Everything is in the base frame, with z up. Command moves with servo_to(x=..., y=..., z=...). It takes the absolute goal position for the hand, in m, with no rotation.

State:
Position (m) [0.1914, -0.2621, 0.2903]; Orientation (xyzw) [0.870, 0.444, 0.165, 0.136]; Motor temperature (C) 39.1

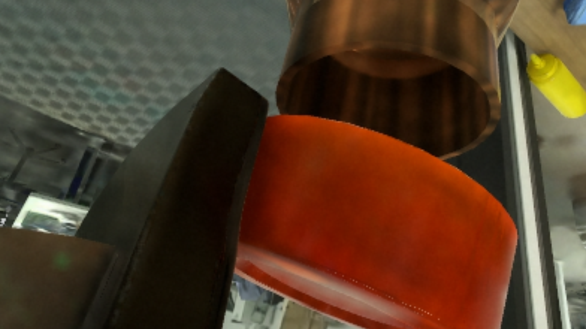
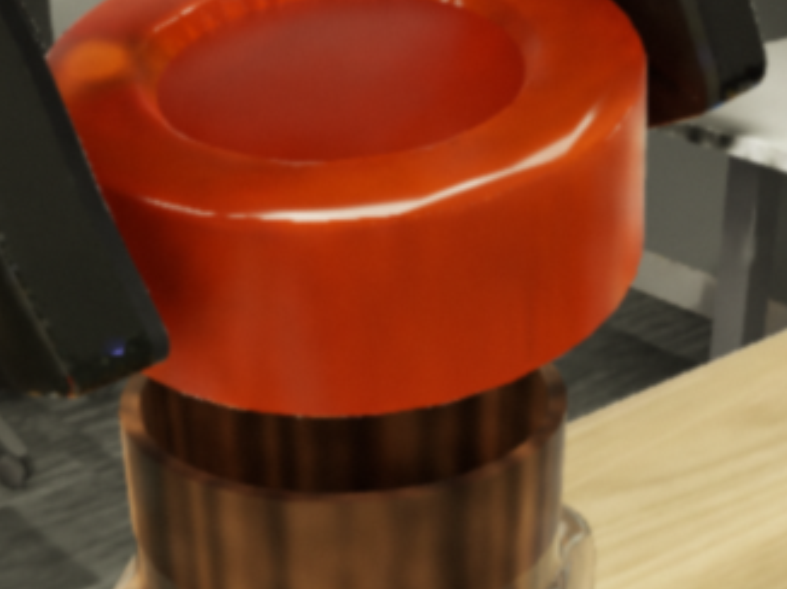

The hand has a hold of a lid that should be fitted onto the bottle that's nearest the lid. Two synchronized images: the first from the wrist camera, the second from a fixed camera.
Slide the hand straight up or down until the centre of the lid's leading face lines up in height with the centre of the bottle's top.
servo_to(x=0.1914, y=-0.2621, z=0.2757)
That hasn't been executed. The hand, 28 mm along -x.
servo_to(x=0.1634, y=-0.2621, z=0.2903)
